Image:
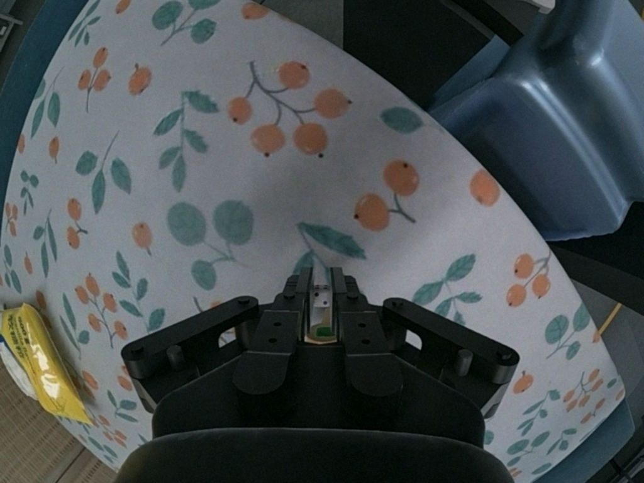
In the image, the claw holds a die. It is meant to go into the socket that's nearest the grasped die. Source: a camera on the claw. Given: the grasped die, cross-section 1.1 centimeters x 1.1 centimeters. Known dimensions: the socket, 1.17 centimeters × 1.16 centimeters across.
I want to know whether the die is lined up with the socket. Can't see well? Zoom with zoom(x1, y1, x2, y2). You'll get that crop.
zoom(290, 260, 390, 360)
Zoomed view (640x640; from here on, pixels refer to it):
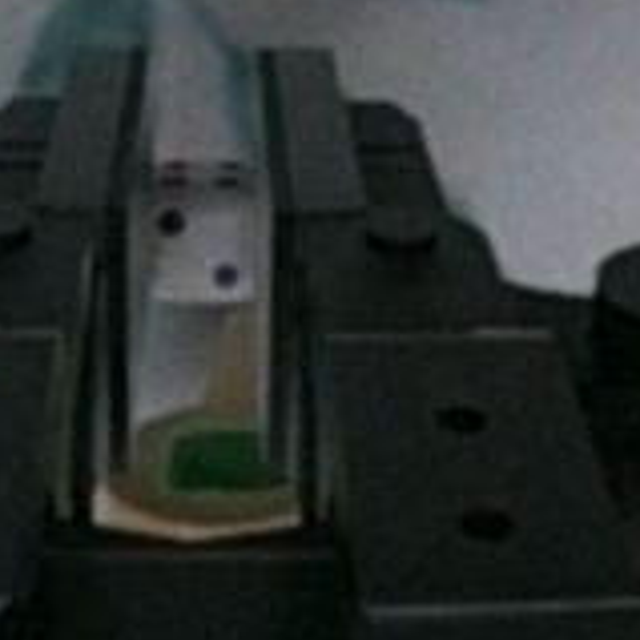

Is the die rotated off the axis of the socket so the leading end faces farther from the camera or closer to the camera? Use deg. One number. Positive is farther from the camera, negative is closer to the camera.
-3

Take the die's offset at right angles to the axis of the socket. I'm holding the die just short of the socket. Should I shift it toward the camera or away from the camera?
I should shift it toward the camera.

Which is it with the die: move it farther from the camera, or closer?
Move it closer to the camera, 5 mm.

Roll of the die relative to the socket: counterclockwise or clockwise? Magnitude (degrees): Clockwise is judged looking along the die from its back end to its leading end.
counterclockwise, 2°

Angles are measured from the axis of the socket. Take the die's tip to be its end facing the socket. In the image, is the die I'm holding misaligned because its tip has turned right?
No

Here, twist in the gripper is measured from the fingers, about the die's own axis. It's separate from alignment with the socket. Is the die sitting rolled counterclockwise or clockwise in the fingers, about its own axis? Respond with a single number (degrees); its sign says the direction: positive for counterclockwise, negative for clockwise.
-2

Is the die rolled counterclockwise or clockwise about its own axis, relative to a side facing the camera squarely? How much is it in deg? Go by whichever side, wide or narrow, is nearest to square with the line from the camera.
clockwise, 2°

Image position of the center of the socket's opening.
(231, 459)

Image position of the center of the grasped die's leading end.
(201, 286)

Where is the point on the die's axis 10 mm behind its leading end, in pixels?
(201, 183)

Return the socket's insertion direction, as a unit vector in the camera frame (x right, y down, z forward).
[0.07, 0.98, 0.19]

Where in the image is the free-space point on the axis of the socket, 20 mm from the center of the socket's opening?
(216, 264)

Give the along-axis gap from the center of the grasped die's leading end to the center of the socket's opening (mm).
16 mm

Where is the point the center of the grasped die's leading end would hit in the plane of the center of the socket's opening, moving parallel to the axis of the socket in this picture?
(213, 436)

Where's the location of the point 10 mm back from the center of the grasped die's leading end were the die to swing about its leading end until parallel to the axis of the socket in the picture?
(192, 185)
